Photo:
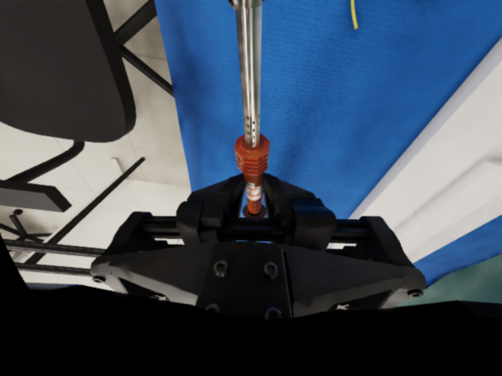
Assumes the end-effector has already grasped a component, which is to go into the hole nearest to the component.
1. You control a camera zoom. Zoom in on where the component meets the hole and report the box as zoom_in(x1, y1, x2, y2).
zoom_in(190, 140, 290, 240)
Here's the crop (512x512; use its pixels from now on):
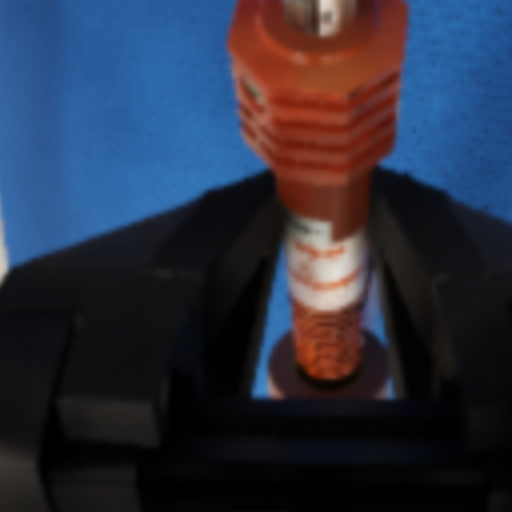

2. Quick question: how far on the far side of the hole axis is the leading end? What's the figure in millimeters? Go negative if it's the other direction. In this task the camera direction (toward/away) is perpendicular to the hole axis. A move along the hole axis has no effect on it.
1

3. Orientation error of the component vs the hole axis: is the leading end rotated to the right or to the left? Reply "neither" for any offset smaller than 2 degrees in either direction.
neither

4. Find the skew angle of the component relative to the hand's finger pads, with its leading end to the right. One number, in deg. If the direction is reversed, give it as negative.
0

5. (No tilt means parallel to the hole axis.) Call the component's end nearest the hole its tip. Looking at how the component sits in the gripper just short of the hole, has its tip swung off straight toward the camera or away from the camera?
Its tip has swung 17° away from the camera.
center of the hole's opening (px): (328, 362)
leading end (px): (328, 349)
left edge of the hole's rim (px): (293, 362)
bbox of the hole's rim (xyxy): [293, 336, 364, 390]
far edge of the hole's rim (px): (328, 336)
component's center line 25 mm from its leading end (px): (327, 304)
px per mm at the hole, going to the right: 3.8
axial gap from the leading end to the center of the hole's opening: 4 mm
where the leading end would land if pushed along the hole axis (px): (329, 360)
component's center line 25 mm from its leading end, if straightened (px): (328, 278)
